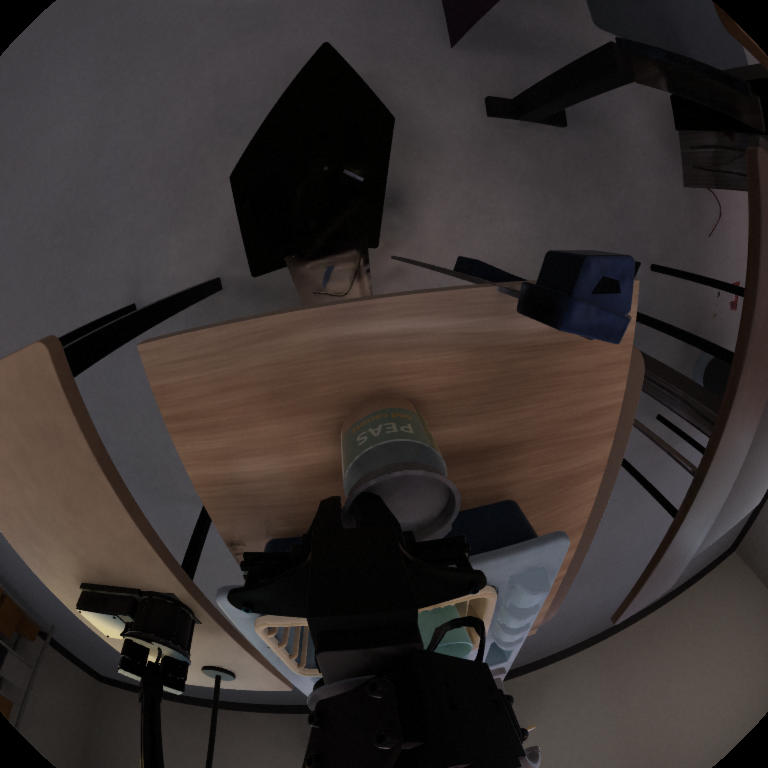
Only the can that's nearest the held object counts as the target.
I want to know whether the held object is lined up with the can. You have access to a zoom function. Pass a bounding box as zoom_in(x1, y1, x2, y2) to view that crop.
zoom_in(330, 400, 510, 580)
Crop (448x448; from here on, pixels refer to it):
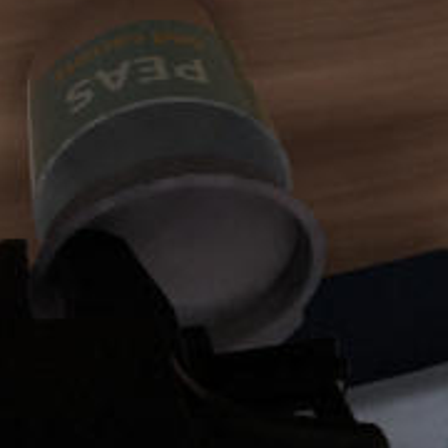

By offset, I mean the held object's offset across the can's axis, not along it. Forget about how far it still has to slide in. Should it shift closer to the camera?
Yes

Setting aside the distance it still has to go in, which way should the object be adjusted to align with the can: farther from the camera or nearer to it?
Nearer

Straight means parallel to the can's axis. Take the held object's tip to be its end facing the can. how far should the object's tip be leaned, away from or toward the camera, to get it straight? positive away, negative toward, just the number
+4.4°

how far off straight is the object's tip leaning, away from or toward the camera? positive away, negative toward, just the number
-4.4°
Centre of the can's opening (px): (165, 206)
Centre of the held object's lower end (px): (172, 251)
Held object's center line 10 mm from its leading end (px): (180, 283)
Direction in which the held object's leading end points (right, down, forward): [-0.14, -0.47, 0.87]
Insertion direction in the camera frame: [-0.13, -0.40, 0.91]
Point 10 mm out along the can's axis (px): (171, 234)
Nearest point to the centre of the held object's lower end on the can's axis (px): (174, 245)
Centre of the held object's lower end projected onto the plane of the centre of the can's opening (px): (162, 212)
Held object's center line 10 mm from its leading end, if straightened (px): (179, 281)
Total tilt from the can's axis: 4.4°
